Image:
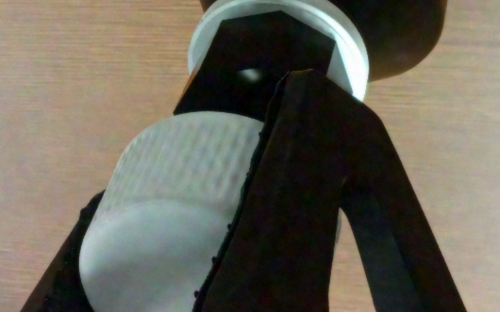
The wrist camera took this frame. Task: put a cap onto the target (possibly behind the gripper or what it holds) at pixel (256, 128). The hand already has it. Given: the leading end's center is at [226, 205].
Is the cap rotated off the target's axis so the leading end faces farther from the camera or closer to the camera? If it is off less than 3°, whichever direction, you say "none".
none

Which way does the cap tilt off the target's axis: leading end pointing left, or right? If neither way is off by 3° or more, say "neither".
neither

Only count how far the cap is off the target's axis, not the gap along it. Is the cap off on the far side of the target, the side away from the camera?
No

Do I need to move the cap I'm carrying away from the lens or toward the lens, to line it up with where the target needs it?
I need to move it away from the lens.
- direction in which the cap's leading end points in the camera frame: [0.17, -0.52, 0.84]
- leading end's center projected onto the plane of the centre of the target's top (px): [259, 114]
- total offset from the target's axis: 3 mm
